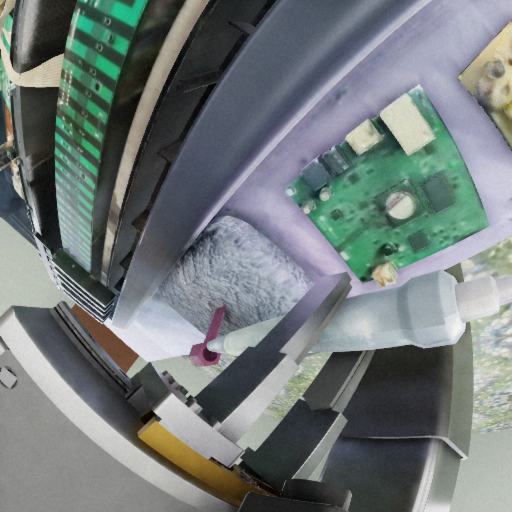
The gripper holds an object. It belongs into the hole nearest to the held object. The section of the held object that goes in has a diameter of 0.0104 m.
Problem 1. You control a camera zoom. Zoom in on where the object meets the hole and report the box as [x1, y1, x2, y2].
[160, 290, 260, 390]
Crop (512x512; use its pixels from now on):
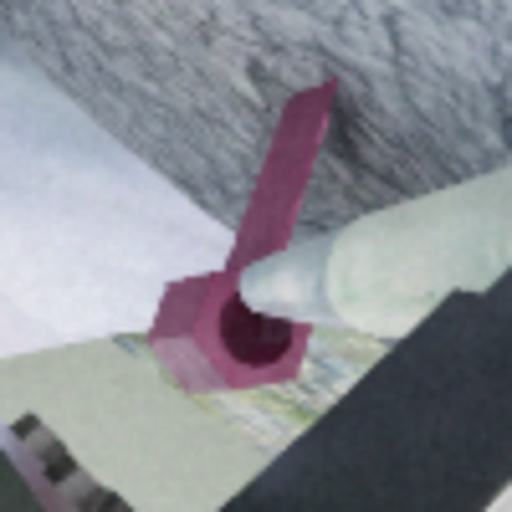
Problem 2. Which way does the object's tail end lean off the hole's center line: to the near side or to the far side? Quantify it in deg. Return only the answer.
0°
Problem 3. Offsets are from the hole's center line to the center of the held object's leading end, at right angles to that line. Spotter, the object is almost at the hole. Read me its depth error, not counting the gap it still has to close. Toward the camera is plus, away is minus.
-2 mm
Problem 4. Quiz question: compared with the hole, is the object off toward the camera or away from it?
Away from it
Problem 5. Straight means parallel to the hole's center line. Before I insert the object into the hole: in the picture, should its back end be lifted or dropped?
Lifted
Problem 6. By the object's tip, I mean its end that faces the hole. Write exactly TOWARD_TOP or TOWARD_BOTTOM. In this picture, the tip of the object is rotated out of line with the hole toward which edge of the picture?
TOWARD_TOP
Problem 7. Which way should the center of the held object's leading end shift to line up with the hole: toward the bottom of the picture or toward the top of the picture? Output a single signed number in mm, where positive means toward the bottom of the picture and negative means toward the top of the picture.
+6
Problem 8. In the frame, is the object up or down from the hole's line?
It's up from the line in the frame.
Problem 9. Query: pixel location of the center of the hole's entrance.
(256, 326)
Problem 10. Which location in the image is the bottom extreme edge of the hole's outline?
(264, 366)
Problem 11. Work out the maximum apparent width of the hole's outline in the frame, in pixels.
81 px
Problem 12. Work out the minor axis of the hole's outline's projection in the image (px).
73 px
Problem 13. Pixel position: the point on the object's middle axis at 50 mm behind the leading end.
(451, 272)
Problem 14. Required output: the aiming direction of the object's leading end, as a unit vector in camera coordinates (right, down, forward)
[-0.59, 0.32, 0.74]
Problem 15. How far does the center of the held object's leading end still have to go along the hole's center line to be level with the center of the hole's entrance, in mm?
1 mm
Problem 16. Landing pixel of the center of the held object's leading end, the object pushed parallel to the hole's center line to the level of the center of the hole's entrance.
(260, 287)
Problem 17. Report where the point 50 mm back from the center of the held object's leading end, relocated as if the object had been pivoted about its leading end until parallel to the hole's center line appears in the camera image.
(443, 248)
